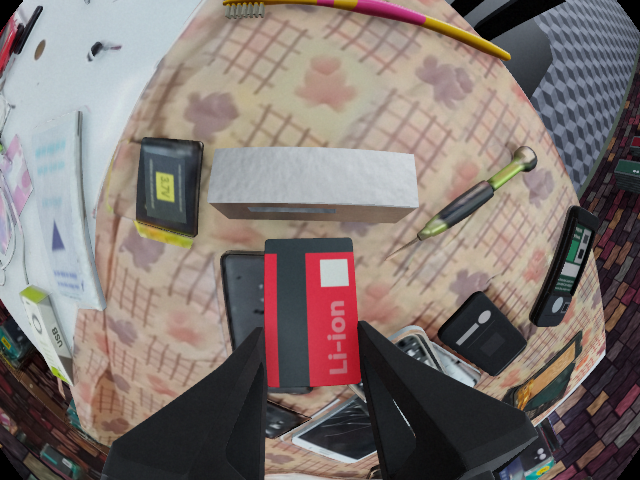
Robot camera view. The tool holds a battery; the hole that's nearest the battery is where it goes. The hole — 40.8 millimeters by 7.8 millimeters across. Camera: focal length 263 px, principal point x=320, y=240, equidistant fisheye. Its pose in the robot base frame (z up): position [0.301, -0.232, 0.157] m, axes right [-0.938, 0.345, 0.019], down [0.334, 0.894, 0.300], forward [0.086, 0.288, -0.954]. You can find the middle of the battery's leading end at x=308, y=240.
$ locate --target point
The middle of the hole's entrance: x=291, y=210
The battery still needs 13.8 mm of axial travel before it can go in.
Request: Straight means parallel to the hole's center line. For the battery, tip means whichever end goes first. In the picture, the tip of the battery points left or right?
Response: left
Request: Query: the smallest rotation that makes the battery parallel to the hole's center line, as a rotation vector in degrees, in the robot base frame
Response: [-8, 5, -3]
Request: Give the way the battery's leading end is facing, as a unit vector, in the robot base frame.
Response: [-0.25, -0.77, -0.59]
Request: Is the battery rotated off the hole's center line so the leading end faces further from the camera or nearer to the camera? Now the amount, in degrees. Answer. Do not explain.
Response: further, 10°
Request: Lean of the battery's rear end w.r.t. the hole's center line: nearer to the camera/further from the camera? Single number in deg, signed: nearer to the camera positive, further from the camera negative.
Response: 10
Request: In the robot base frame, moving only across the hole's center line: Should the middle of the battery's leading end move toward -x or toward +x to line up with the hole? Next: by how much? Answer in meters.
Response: +x, 0.0074 m
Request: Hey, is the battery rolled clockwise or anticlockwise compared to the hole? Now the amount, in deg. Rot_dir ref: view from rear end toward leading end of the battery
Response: clockwise, 1°
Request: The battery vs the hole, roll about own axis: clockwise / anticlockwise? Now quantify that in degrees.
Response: clockwise, 1°
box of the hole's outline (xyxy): [246, 207, 336, 213]
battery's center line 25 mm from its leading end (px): x=310, y=295
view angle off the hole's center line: 75°
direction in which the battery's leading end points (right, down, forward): [-0.04, -0.95, 0.32]
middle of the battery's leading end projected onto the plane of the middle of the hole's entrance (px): x=309, y=210
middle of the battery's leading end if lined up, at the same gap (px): x=290, y=239
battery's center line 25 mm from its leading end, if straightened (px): x=307, y=295
